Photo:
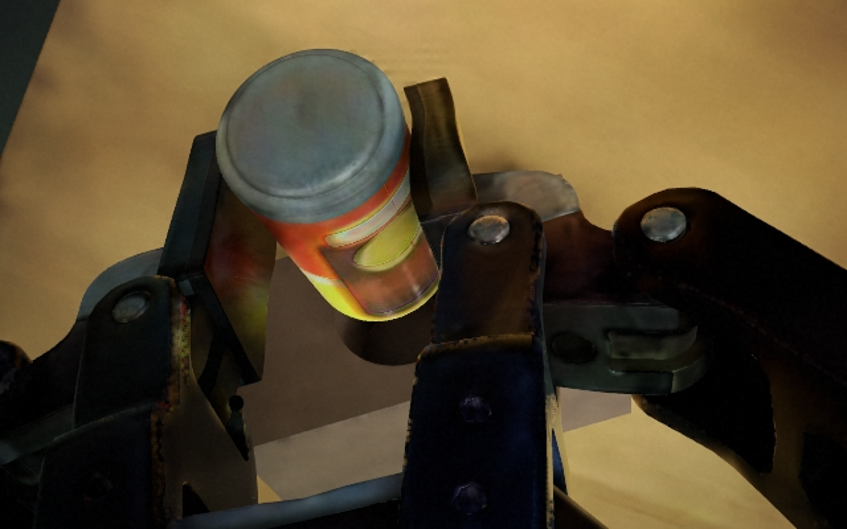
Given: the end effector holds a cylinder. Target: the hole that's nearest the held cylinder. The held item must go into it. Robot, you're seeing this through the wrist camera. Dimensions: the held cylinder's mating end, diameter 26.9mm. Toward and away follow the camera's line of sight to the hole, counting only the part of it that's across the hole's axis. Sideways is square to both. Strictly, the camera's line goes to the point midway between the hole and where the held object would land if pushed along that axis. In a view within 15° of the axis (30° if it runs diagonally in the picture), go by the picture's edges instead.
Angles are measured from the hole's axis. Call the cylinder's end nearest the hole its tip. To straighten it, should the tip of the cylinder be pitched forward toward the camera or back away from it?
The tip should be pitched forward toward the camera.
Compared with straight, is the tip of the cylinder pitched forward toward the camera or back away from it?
The tip is pitched back away from the camera.
